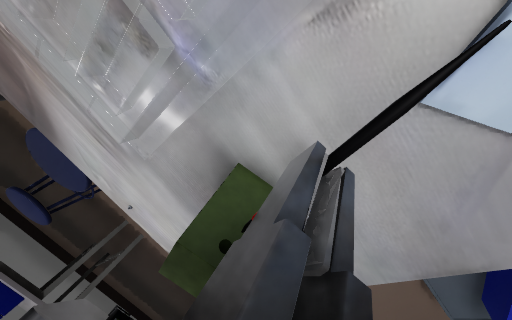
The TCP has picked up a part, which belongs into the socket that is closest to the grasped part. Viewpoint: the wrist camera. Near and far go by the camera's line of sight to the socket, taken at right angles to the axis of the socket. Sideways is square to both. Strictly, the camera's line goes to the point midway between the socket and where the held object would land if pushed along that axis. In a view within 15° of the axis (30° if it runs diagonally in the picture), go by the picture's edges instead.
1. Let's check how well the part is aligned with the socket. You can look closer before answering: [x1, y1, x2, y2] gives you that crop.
[180, 220, 280, 320]
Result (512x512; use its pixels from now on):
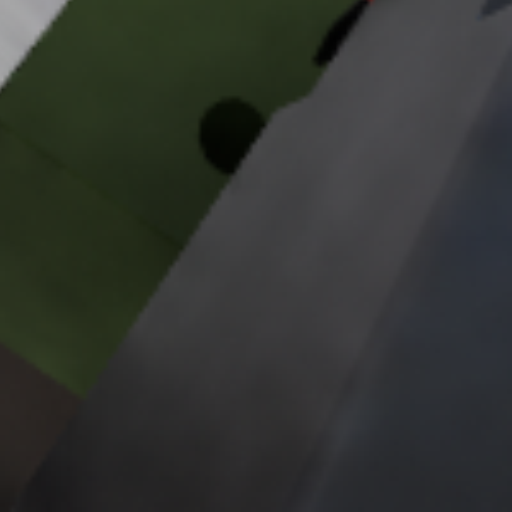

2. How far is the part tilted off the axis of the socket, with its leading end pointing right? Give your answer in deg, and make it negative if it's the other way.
-5

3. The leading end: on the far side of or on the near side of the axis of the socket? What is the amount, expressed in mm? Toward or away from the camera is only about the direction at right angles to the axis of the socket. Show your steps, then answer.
Leading end at (318, 60), socket at (235, 137)
Gap along the axis ≈ 13.1 mm
Pushed straight in, it lands at (265, 112)
Its miss has a component of 39.0 px to the far side
Scale that way ≈ 8.39 px/mm
Offset = 39.0 / 8.39 = 4.6 mm
Final answer: 4.6 mm to the far side

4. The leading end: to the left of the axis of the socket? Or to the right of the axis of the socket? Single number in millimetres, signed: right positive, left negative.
0.5
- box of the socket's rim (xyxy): [198, 98, 270, 177]
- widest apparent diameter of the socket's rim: 79 px
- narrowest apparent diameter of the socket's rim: 70 px
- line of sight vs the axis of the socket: 31 degrees
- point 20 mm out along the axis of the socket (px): (317, 53)
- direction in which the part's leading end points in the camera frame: [-0.60, 0.63, 0.50]
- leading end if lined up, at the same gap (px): (287, 84)
